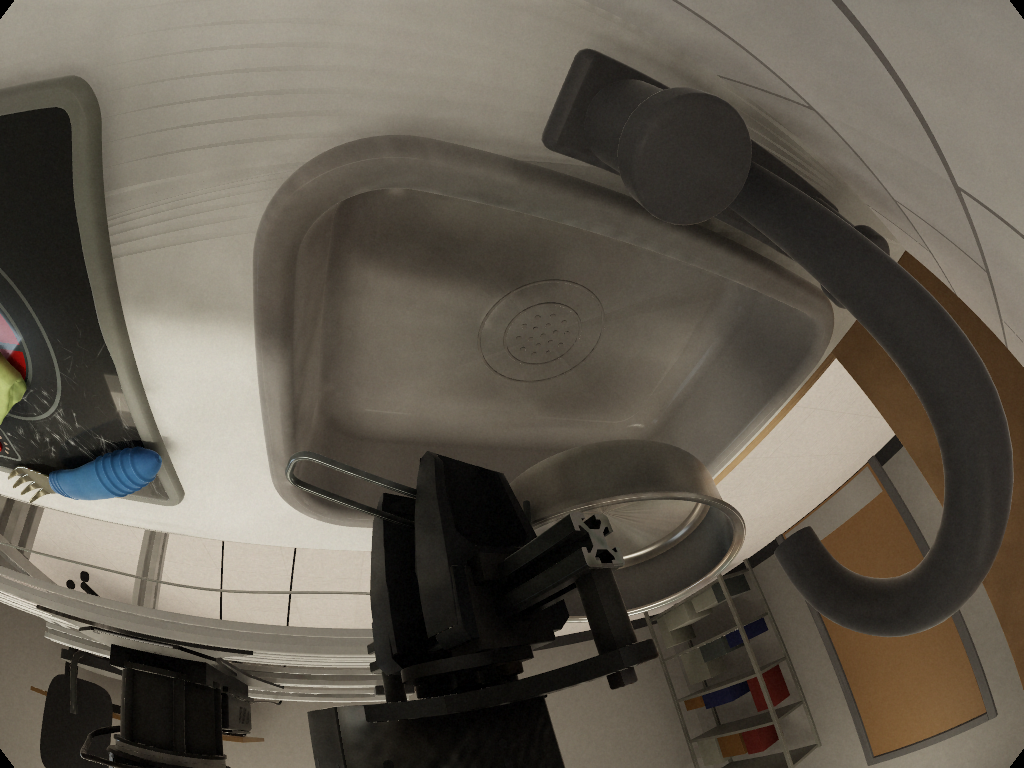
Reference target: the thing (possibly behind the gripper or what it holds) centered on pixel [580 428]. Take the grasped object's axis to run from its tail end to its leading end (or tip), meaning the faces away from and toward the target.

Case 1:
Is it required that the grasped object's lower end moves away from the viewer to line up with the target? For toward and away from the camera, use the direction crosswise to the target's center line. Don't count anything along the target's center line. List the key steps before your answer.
Leading end at (602, 511), target at (580, 428)
Gap along the axis ≈ 32.1 mm
Pushed straight in, it lands at (579, 448)
Its miss has a component of 18.1 px away from the viewer
Scale that way ≈ 1.28 px/mm
Offset = 18.1 / 1.28 = 14.1 mm
Answer: No
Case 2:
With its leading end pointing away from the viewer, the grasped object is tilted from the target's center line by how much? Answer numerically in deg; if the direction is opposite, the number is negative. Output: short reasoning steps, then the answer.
If it were straight, the grasped object would be seen about 67° from end-on
It's seen about 57° from end-on
Its tail end leans 67 - 57 = 10° toward the viewer, so its leading end points away from the viewer
Answer: 10
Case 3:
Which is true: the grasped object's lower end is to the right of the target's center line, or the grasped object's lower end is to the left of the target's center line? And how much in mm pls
Left, 3.4 mm
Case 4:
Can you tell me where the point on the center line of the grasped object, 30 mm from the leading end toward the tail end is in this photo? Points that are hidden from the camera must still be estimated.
(615, 578)
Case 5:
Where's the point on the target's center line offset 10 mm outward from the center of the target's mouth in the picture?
(588, 447)
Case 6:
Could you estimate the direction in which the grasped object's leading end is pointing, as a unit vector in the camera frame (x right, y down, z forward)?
[-0.03, -0.62, 0.78]
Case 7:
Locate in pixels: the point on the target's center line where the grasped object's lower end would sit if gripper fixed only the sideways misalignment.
(606, 494)
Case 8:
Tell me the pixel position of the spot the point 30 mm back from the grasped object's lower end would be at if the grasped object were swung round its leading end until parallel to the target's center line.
(627, 580)
